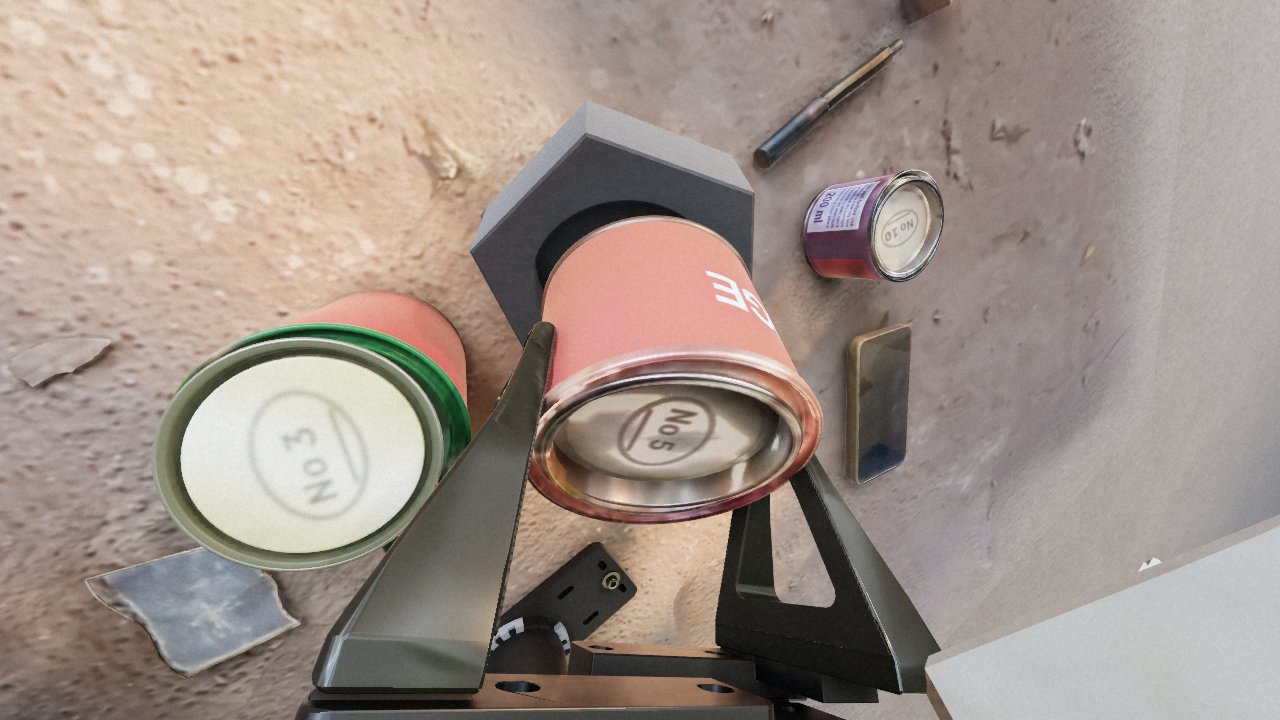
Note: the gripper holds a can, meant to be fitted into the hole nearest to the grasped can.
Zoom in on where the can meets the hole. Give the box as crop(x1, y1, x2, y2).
crop(340, 0, 920, 580)
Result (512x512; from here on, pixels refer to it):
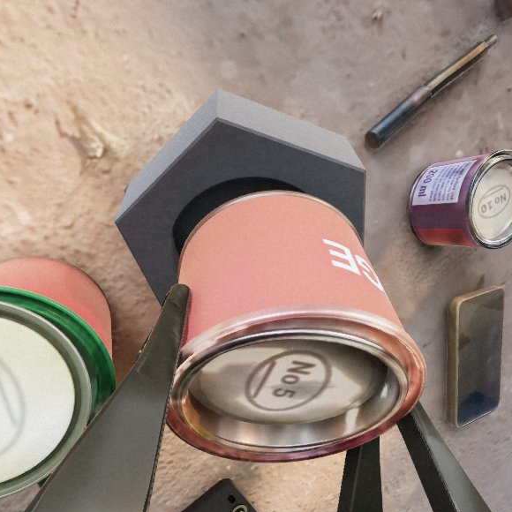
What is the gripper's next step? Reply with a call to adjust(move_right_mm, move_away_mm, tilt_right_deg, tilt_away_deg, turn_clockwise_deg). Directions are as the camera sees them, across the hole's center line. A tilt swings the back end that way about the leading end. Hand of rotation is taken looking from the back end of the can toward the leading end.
adjust(-8.2, 12.3, 1, 3, 0)
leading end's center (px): (272, 279)
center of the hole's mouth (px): (251, 256)
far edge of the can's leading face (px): (277, 341)
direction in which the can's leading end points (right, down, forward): [-0.06, -0.69, 0.72]
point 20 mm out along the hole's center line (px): (254, 281)
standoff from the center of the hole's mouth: 0.0343 m
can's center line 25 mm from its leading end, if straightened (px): (278, 321)
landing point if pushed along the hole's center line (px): (265, 234)
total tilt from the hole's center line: 3°
